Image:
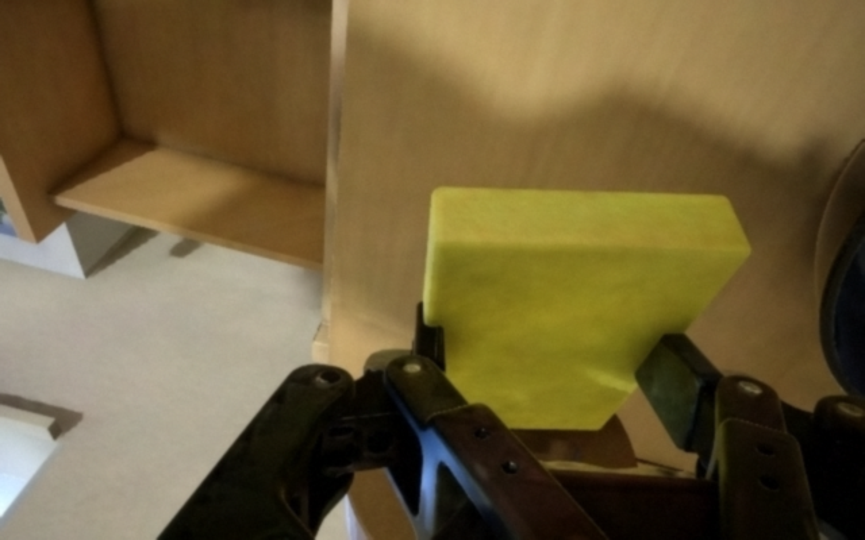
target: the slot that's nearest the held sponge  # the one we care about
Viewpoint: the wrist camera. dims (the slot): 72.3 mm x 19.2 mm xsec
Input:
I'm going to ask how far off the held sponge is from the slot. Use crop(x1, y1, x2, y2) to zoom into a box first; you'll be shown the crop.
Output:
crop(190, 10, 720, 540)
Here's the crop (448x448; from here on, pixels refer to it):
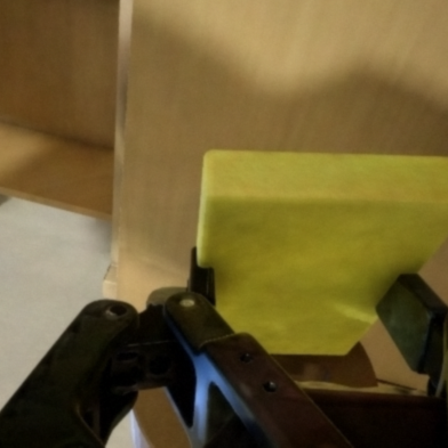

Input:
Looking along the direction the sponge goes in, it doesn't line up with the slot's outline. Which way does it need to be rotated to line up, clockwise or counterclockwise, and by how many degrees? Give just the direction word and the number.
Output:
clockwise 12

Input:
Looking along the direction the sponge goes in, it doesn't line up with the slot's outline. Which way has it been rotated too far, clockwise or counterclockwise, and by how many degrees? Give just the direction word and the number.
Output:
counterclockwise 12

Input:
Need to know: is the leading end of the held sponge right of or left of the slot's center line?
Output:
Right

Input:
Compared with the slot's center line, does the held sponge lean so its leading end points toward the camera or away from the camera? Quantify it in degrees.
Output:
Away, 12 deg

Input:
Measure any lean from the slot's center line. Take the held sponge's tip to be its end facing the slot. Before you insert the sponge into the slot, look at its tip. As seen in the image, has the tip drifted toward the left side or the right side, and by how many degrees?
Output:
The left side, 3 degrees

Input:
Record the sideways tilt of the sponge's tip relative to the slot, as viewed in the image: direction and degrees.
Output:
Left, 3°

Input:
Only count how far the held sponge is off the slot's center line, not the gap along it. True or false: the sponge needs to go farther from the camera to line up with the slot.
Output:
False

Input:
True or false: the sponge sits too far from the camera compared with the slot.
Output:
True
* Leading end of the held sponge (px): (267, 336)
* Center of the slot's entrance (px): (253, 368)
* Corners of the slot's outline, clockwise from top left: (184, 336), (329, 367), (330, 404), (174, 370)
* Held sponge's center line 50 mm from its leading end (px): (289, 285)
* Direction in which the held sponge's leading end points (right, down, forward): [-0.05, 0.59, 0.81]
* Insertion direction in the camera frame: [-0.07, 0.75, 0.66]
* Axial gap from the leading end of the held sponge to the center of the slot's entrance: 16.9 mm
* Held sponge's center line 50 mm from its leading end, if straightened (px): (288, 262)
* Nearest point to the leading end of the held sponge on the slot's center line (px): (259, 348)
